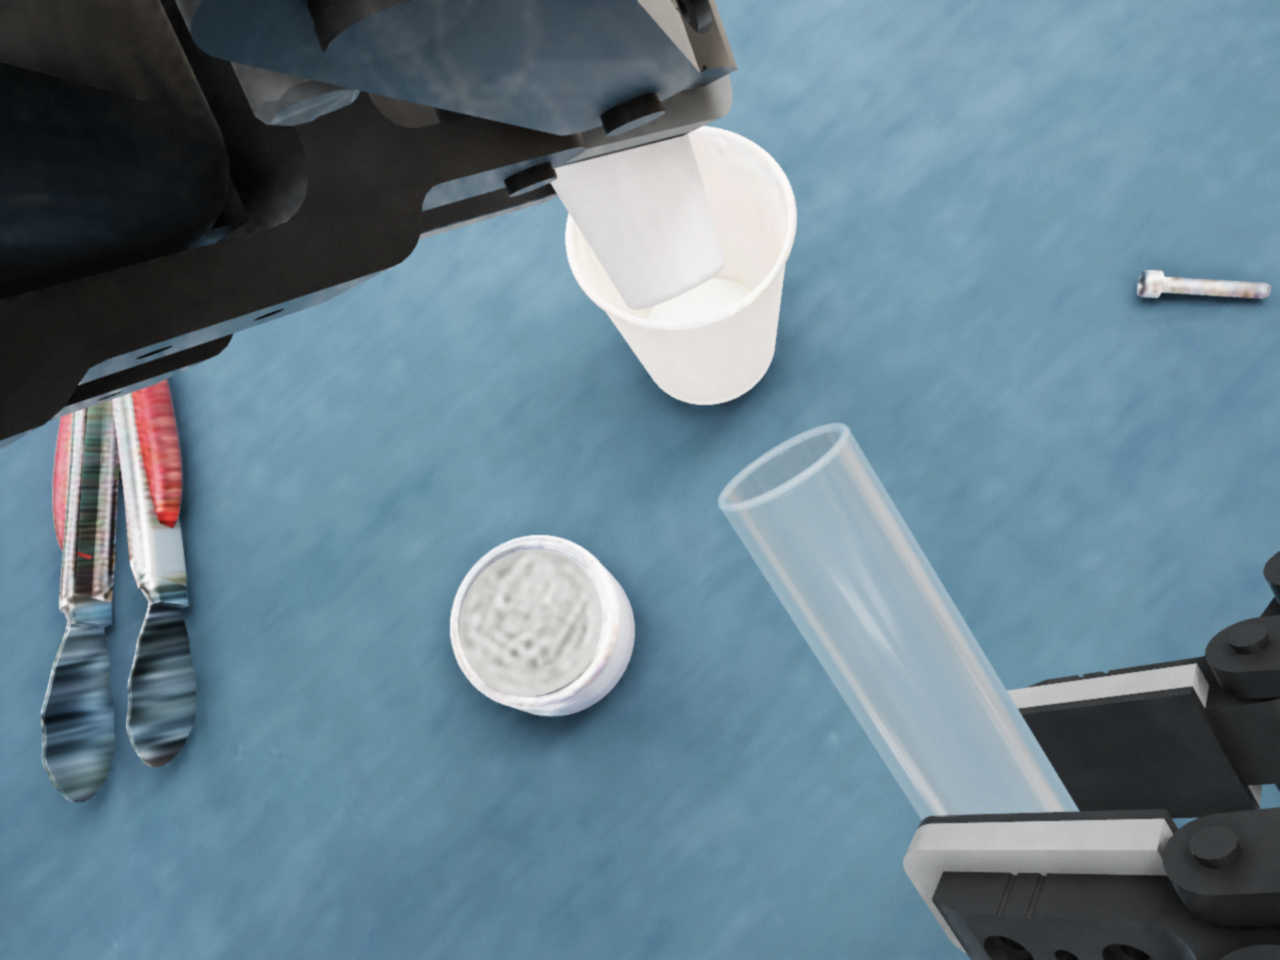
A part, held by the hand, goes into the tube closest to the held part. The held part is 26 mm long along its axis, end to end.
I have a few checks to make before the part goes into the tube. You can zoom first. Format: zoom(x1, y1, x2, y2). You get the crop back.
zoom(450, 70, 1010, 630)
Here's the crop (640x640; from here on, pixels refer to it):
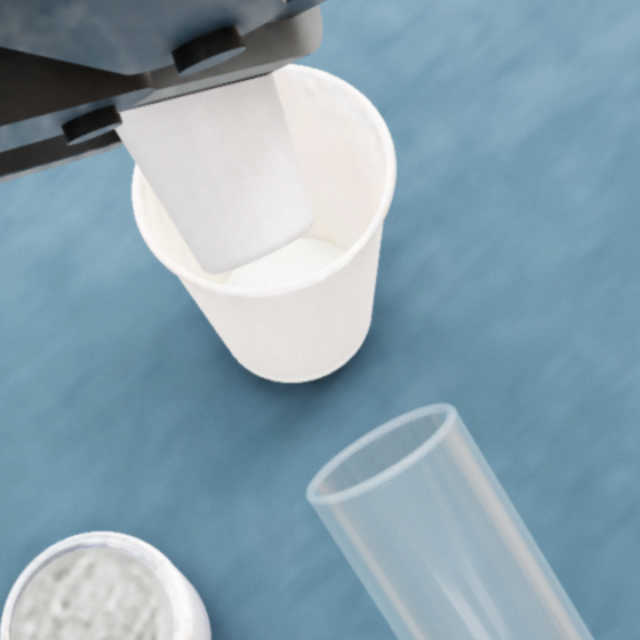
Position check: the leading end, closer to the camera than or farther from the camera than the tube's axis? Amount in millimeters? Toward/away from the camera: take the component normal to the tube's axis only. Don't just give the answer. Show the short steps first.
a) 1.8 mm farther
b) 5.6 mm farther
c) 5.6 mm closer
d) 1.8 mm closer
Leading end at (260, 248), tube at (377, 449)
Gap along the axis ≈ 28.0 mm
Pushed straight in, it lands at (377, 436)
Its miss has a component of 11.0 px farther from the camera
Scale that way ≈ 1.95 px/mm
Offset = 11.0 / 1.95 = 5.6 mm
Final answer: b
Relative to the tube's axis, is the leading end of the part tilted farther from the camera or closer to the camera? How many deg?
farther, 6°
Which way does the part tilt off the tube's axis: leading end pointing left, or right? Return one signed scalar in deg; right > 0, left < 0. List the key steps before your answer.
Leading end at (260, 248)
10 mm back along its center line: (226, 172)
If it were straight, that would be at (216, 177)
The difference has a component of 10.9 px right
At about 8.37 px/mm, that's 10.9 / 8.37 = 1.3 mm
Its back end leans asin(1.3 / 10) = 7° that way, so its leading end points left
Final answer: -7
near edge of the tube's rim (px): (388, 466)
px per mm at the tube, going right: 8.2
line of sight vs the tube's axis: 76°
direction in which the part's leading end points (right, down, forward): [0.42, 0.85, 0.30]
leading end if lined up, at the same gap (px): (255, 254)
